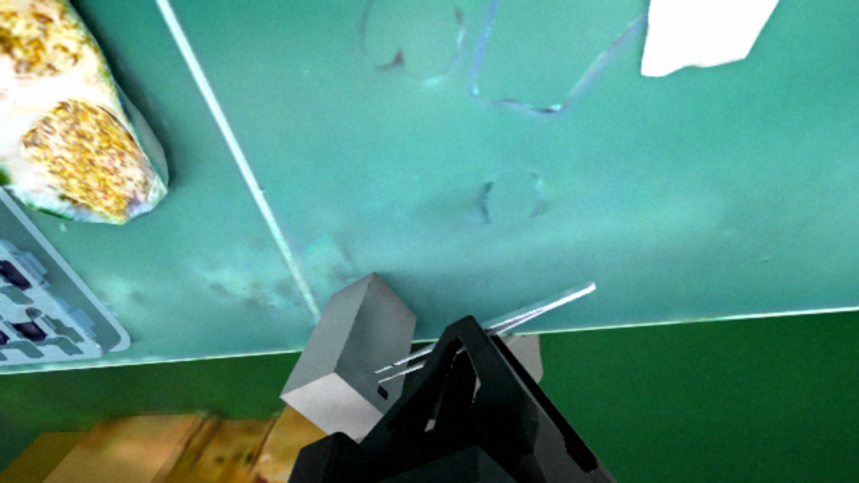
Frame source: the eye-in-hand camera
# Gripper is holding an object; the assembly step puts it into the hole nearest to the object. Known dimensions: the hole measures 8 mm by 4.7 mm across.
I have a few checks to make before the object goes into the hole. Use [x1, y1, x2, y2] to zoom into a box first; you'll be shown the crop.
[330, 310, 470, 450]
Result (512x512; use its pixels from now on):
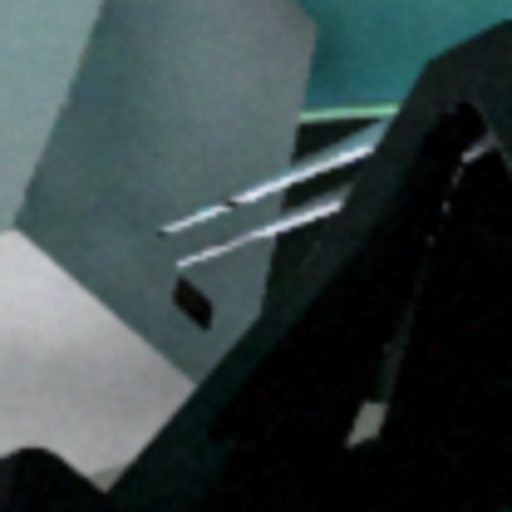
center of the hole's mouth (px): (193,304)
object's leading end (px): (169,248)
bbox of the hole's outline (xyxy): [172, 273, 214, 334]
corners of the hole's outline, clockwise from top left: (179,273), (214,305), (208,334), (172,302)
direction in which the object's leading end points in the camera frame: [-0.81, 0.46, 0.37]
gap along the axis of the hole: 3.0 mm
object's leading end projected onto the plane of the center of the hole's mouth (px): (153,254)
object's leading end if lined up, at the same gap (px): (209,297)

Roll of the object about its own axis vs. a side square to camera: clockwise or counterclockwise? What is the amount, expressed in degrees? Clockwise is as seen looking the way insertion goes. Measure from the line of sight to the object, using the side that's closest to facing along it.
Hard to tell from this view: somewhere between 3 deg counterclockwise and 39 deg counterclockwise. I'd look again from closer, or from another side.

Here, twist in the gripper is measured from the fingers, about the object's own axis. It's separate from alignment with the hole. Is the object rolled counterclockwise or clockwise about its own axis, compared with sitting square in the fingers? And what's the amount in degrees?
Hard to tell from this view: somewhere between 50 deg clockwise and 14 deg clockwise. A closer look or another angle would help.

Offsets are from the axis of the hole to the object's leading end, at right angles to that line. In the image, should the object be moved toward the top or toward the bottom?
Bottom

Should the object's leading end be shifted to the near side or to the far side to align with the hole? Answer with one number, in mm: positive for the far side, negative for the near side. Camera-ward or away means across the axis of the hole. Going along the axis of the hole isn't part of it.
5.3

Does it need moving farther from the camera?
Yes.

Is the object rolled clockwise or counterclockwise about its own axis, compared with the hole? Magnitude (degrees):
Can't tell exactly from this view: probably between 43 deg clockwise and 7 deg clockwise. I'd look again from closer, or from another side.
